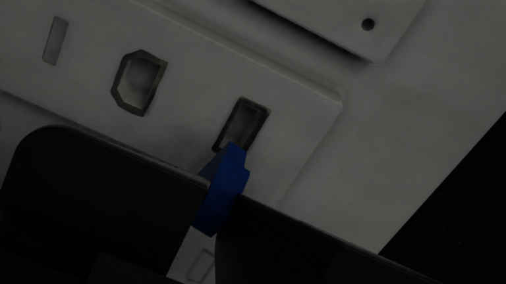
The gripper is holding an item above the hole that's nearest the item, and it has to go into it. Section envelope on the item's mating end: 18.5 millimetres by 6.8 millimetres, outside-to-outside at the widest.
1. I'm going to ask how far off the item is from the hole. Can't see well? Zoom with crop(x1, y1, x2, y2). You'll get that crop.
crop(120, 60, 320, 260)
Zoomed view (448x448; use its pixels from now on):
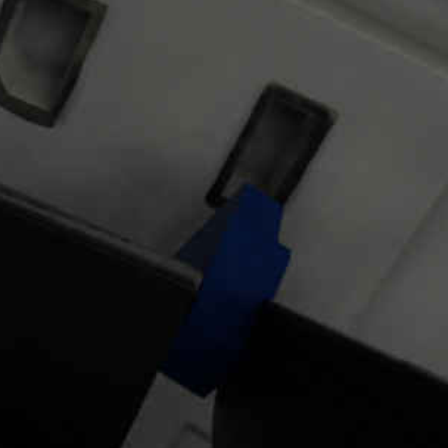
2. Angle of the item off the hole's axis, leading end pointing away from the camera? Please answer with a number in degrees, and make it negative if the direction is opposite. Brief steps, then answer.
Leading end at (226, 233)
20 mm back along its center line: (203, 327)
If it were straight, that would be at (208, 320)
The difference has a component of 8.7 px further from the camera
At about 6.02 px/mm, that's 8.7 / 6.02 = 1.4 mm
Its rear end leans asin(1.4 / 20) = 4° that way, so its leading end points nearer to the camera
Final answer: -4
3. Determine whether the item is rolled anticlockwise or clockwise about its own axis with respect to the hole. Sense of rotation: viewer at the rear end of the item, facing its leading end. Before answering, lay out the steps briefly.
Across its leading end, its midline runs from (207, 220) to (245, 245)
Matched to the hole, that would run from (205, 223) to (248, 242)
So it's rolled about 11° clockwise
Final answer: clockwise
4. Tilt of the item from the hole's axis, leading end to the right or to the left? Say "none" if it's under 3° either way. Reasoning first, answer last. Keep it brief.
Leading end at (226, 233)
20 mm back along its center line: (203, 327)
If it were straight, that would be at (208, 320)
The difference has a component of 3.4 px to the left
At about 7.75 px/mm, that's 3.4 / 7.75 = 0.4 mm
Its rear end leans asin(0.4 / 20) = 1° that way, so its leading end points to the right
Final answer: none
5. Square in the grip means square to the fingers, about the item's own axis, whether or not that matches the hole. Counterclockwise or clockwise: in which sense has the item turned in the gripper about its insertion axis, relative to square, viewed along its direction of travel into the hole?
Clockwise
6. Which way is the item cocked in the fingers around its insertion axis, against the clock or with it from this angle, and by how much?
With the clock, 13°
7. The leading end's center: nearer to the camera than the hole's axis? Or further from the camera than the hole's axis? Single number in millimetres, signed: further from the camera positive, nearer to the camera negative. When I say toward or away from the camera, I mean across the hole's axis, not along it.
+6.6
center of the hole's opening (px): (268, 159)
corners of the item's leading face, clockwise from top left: (245, 181), (284, 207), (209, 281), (171, 257)
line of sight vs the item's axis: 39°
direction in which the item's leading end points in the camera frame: [0.10, -0.58, 0.81]
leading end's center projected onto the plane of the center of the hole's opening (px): (235, 191)
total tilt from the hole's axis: 4°
